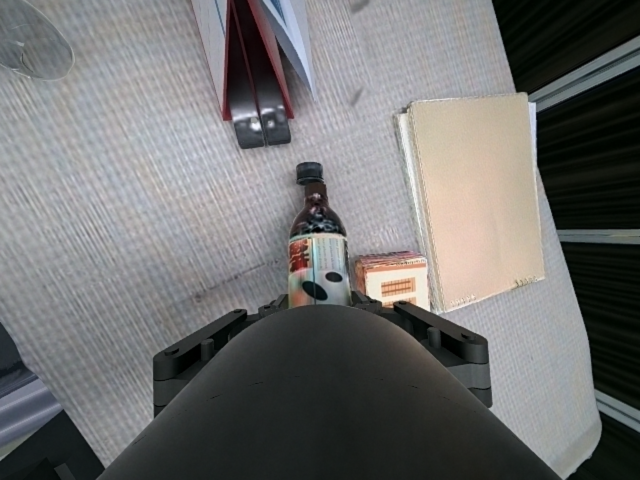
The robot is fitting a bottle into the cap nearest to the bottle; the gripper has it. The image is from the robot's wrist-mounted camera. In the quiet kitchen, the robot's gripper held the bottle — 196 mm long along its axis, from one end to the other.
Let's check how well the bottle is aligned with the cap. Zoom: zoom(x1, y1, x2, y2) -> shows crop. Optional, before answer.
zoom(250, 160, 350, 260)
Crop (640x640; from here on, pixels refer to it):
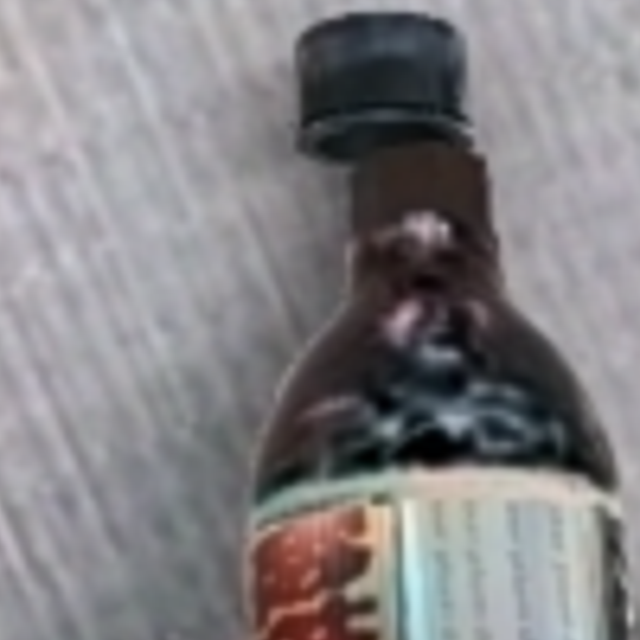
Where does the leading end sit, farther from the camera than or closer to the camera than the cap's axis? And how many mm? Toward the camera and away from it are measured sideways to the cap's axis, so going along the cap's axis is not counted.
Unclear from this view: somewhere between 13.0 mm closer and 5.0 mm farther. I'd look again from closer, or from another side.
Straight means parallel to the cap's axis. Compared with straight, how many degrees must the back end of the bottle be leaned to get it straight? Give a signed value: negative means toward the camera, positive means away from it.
+15°
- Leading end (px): (421, 178)
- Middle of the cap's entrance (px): (385, 145)
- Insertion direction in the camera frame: [-0.04, -1.00, -0.04]
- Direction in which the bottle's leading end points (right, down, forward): [-0.04, -0.97, 0.22]
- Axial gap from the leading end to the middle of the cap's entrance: 5.7 mm
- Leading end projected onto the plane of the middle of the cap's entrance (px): (420, 145)
